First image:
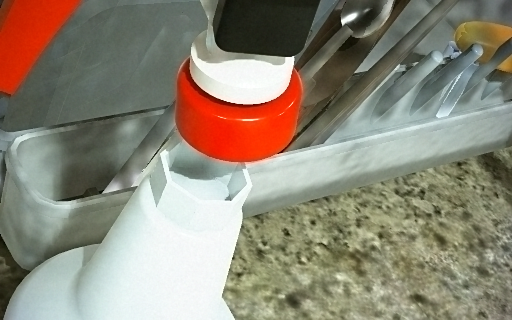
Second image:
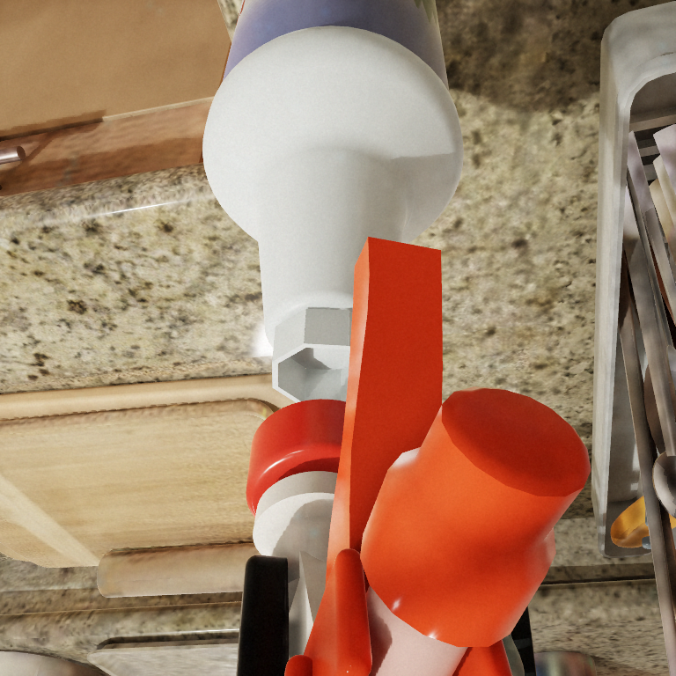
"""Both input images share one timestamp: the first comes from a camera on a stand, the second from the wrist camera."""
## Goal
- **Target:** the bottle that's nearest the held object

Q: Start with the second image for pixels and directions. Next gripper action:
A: Tilt the held object's back end 14° further from the camera, pivoting on its leading end. Move the held object 2.0 mm nearer to the camera. Then slide it straight on.
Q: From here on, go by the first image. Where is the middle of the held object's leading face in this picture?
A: (235, 118)
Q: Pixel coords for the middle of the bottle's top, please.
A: (206, 169)
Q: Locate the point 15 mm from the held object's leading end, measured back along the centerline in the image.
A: (240, 76)
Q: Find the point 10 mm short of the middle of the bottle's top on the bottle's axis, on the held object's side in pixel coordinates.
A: (217, 145)
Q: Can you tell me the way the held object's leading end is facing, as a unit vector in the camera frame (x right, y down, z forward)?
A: [-0.10, 0.69, 0.71]
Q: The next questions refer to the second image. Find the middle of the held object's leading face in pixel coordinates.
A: (322, 453)
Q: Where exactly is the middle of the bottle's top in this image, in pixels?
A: (324, 377)
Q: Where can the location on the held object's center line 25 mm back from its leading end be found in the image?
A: (323, 542)
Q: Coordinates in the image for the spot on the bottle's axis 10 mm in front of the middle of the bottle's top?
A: (322, 411)
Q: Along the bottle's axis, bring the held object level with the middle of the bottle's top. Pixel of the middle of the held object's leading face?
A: (325, 382)
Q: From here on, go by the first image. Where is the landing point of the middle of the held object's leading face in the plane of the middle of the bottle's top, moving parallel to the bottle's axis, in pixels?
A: (212, 169)
